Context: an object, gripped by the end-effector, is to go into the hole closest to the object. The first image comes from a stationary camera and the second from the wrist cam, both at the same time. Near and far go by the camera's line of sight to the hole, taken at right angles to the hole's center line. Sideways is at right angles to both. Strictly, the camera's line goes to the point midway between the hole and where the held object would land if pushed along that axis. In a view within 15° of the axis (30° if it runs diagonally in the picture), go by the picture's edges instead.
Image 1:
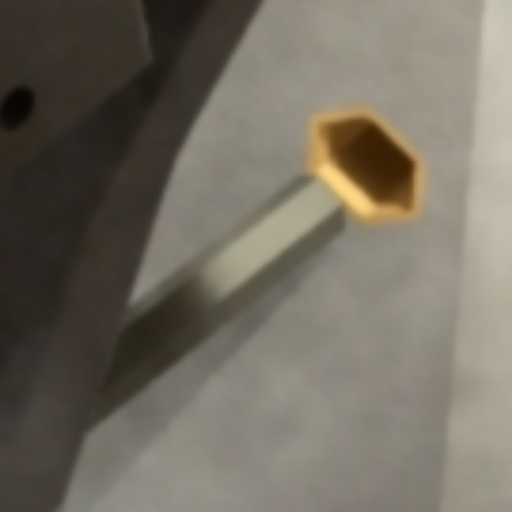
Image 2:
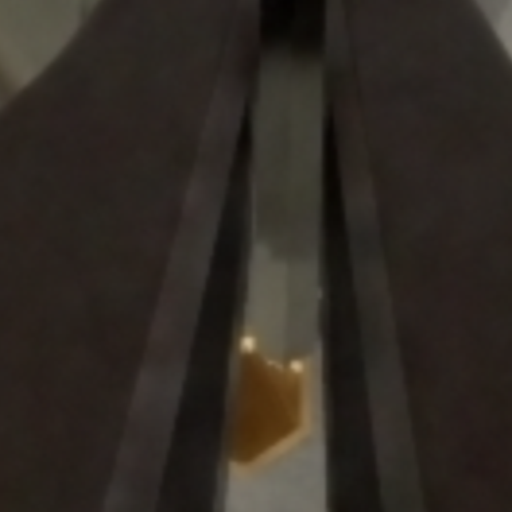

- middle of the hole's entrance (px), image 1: x=365, y=167
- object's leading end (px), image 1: x=322, y=202
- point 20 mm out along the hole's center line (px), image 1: x=215, y=297
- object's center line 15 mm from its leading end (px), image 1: x=178, y=312
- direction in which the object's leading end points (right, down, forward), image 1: [0.75, -0.55, 0.38]
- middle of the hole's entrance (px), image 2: x=245, y=399
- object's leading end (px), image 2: x=285, y=334
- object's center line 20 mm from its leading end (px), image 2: x=293, y=152
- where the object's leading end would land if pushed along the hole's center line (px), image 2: x=286, y=338
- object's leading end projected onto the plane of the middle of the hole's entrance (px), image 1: x=327, y=197

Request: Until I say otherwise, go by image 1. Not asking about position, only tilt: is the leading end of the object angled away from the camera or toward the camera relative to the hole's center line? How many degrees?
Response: toward, 17°

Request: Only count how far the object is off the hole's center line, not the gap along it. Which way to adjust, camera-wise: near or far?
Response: Near.

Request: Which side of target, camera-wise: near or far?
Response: Far.

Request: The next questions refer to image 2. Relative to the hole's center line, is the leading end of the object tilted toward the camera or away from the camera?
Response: toward

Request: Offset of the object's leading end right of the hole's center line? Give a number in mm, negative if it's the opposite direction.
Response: 5

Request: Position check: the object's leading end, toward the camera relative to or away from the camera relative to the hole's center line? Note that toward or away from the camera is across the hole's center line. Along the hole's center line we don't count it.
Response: away
